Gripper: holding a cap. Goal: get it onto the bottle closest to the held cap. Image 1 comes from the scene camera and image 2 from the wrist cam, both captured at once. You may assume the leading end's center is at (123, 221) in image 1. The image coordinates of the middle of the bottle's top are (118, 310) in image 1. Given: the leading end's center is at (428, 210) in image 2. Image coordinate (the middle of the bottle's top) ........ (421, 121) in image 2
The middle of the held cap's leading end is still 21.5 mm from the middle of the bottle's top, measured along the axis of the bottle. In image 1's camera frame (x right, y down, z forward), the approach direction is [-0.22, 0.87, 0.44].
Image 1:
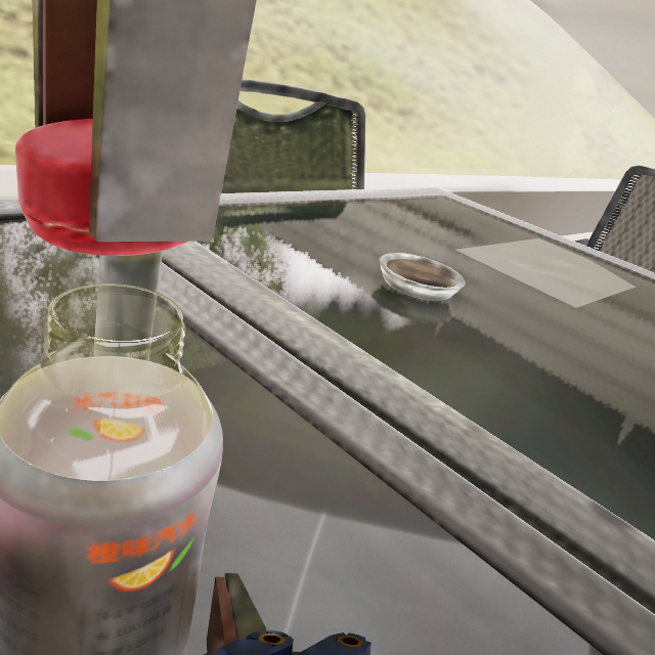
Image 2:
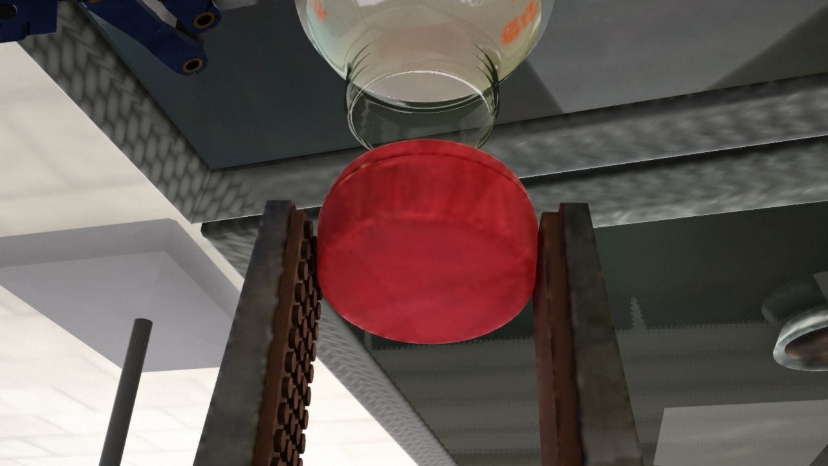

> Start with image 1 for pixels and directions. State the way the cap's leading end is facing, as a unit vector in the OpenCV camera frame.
[-0.10, 0.84, 0.54]
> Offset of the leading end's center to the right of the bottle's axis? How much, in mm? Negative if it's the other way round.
-0.2
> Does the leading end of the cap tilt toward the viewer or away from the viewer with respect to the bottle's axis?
away
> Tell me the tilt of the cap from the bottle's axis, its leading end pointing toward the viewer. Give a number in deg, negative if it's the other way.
-3.7
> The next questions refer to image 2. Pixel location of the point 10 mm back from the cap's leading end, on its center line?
(426, 252)
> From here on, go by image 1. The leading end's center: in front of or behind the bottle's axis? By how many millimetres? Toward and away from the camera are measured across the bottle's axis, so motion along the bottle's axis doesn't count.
1.6 mm behind
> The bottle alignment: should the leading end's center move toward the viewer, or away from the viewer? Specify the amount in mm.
1.6 mm toward
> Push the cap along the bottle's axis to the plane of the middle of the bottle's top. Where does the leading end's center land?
(117, 307)
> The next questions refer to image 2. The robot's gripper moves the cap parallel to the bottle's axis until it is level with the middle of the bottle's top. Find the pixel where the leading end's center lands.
(429, 122)
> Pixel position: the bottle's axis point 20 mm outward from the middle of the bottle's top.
(419, 203)
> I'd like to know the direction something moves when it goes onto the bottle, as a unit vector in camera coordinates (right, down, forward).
[0.02, -0.84, 0.53]
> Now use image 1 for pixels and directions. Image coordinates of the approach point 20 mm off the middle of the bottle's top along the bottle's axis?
(124, 230)
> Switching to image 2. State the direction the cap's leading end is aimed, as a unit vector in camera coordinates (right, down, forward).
[0.04, -0.75, 0.66]
